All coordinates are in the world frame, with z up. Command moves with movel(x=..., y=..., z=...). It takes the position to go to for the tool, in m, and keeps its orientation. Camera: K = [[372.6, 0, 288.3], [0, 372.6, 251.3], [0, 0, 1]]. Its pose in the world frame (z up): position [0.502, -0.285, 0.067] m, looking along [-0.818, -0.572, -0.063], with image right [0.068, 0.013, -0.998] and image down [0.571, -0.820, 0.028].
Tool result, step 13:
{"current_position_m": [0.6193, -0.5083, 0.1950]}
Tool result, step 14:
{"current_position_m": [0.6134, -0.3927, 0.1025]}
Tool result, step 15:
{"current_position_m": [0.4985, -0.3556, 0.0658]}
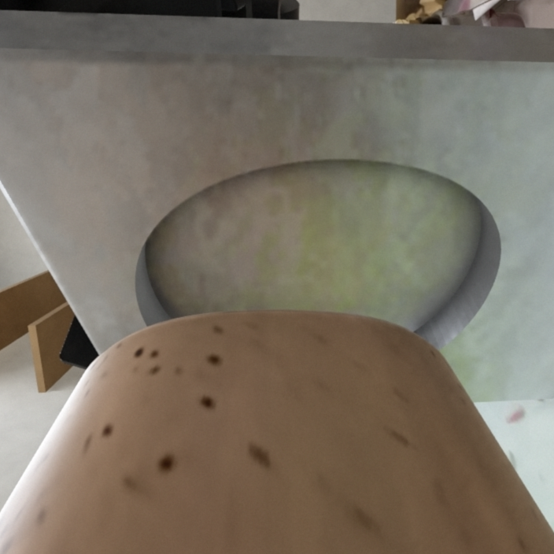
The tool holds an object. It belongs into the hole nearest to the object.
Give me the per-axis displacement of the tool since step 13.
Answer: [-0.1208, 0.1527, -0.1292]
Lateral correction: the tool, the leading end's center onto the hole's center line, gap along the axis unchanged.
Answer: movel(x=0.4999, y=-0.3468, z=0.0536)
